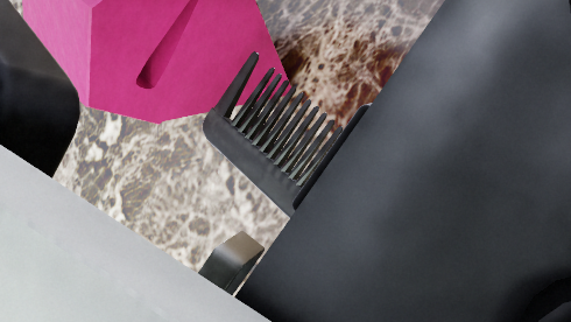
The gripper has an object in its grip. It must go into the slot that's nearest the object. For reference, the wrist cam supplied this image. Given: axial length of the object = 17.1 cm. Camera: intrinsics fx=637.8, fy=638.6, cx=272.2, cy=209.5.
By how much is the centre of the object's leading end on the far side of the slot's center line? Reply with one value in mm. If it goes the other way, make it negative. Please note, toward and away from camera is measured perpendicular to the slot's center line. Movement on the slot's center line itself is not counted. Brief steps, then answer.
Leading end at (227, 91), slot at (170, 41)
Gap along the axis ≈ 21.0 mm
Pushed straight in, it lands at (178, 49)
Its miss has a component of 11.5 px farther from the camera
Scale that way ≈ 2.57 px/mm
Offset = 11.5 / 2.57 = 4.5 mm
So: 4.5

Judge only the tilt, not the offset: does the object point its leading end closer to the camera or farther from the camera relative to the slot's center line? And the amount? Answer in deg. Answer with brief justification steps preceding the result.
If it were straight, the object would be seen about 55° from end-on
It's seen about 56° from end-on
Its tail end leans 56 - 55 = 1° farther from the camera, so its leading end points closer to the camera
So: Closer, 1°

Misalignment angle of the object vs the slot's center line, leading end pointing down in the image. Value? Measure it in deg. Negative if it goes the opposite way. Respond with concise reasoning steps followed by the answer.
Leading end at (227, 91)
20 mm back along its center line: (279, 136)
If it were straight, that would be at (279, 135)
The difference has a component of 0.6 px down in the image
At about 4.14 px/mm, that's 0.6 / 4.14 = 0.1 mm
Its tail end leans asin(0.1 / 20) = 0° that way
So: 0

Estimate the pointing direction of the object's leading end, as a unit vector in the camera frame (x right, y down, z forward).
[-0.66, -0.63, 0.41]

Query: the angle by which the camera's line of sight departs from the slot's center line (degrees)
48°

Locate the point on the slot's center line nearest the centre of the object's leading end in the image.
(219, 83)
